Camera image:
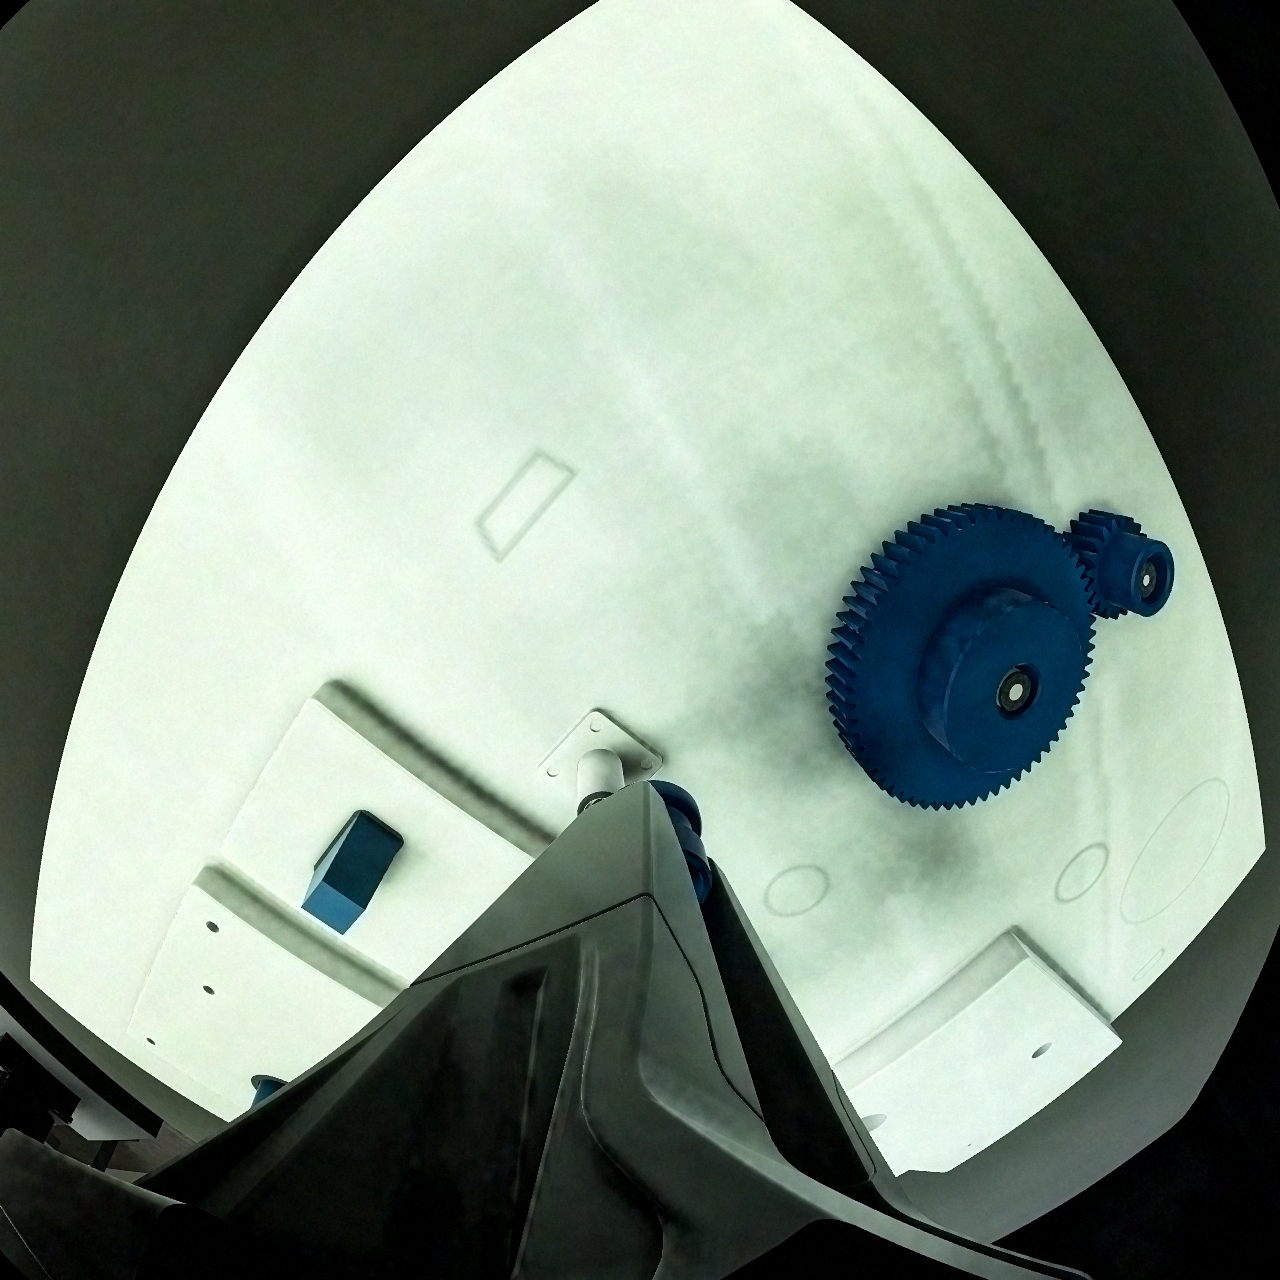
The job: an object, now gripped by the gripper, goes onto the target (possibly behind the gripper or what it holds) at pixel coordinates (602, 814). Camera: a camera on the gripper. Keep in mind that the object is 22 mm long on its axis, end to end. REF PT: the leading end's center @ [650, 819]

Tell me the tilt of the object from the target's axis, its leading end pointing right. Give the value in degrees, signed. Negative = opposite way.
1

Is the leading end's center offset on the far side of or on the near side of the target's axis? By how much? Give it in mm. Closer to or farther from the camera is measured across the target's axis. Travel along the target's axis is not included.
4.5 mm to the near side

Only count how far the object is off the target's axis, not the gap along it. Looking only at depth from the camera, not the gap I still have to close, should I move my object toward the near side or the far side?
Toward the far side.

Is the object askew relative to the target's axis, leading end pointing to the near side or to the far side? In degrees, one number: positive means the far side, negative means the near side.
-1

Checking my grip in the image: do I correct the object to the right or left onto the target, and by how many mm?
Left, 7.2 mm

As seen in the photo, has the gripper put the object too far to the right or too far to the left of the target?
It has put it too far to the right.
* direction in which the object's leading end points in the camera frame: [-0.07, -0.32, 0.94]
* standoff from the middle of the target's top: 9.5 mm
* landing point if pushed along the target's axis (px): [643, 786]
